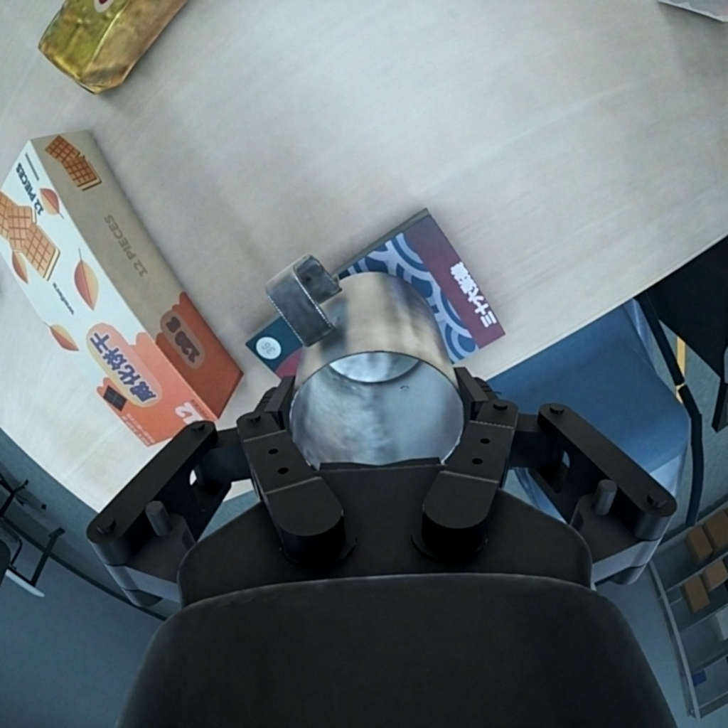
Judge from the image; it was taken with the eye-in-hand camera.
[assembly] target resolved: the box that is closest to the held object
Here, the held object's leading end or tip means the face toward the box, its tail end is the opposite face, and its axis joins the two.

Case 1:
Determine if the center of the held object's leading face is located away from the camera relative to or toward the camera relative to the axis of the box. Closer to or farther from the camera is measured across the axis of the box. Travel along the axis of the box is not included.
Toward

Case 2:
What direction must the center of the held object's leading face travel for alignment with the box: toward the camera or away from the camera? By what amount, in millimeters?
Away, 19 mm

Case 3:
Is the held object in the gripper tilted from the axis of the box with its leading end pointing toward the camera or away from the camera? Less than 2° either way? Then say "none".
Away

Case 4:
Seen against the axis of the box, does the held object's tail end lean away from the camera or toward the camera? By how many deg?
Toward, 5°

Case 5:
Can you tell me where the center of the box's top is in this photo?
x=374, y=338

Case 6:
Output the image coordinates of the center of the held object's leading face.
x=372, y=332

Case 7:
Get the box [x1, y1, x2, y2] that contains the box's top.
[243, 210, 506, 429]

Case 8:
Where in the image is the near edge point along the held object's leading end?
x=371, y=271

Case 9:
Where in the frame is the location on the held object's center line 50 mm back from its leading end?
x=375, y=381

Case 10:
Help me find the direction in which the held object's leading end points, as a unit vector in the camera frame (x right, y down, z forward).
[0.00, -0.50, 0.87]

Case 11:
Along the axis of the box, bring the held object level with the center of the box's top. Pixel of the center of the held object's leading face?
x=372, y=311
